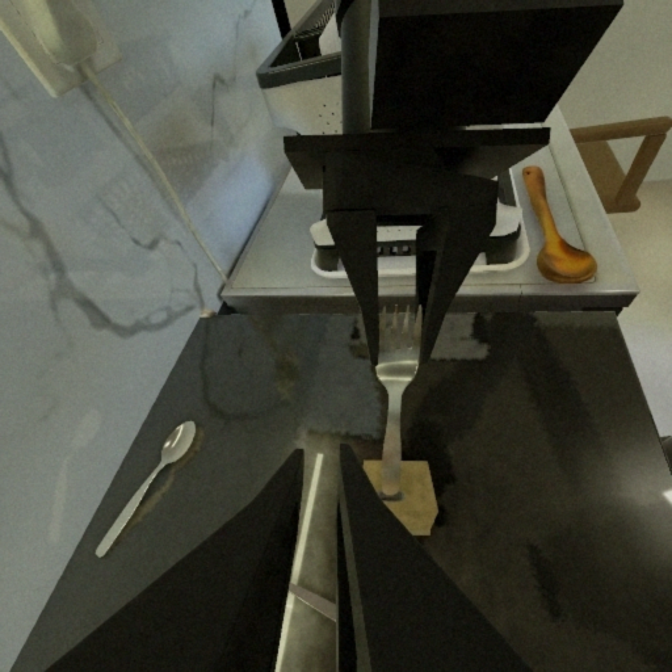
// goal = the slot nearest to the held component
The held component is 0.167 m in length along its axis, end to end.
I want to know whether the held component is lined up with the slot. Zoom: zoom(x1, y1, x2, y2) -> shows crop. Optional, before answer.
zoom(320, 410, 460, 550)
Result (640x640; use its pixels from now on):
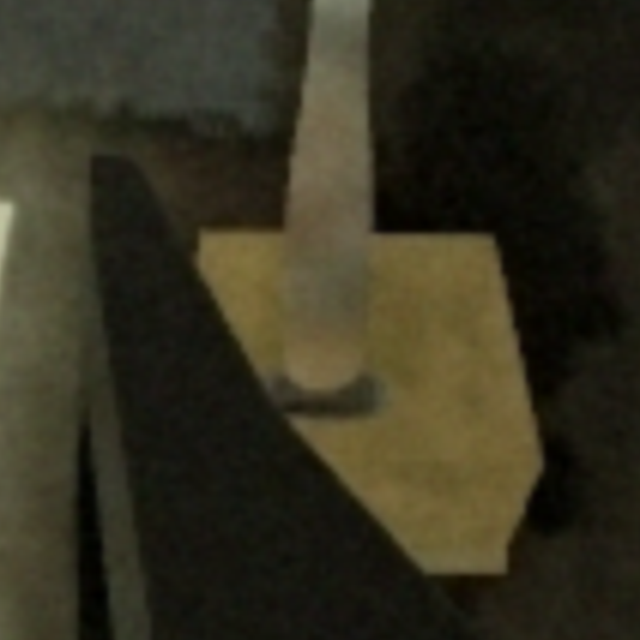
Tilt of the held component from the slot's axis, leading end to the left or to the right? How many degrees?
Right, 4°
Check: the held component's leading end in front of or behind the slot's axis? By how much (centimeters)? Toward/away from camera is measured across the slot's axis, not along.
0.0 cm
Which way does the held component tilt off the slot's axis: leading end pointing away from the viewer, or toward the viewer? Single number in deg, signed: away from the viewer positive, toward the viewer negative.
-1
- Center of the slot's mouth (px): (323, 393)
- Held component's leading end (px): (321, 389)
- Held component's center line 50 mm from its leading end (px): (334, 216)
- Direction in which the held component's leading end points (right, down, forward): [0.06, 0.80, 0.60]
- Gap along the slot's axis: 0.2 cm
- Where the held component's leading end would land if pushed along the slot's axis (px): (320, 395)
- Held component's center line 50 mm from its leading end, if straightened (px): (358, 226)
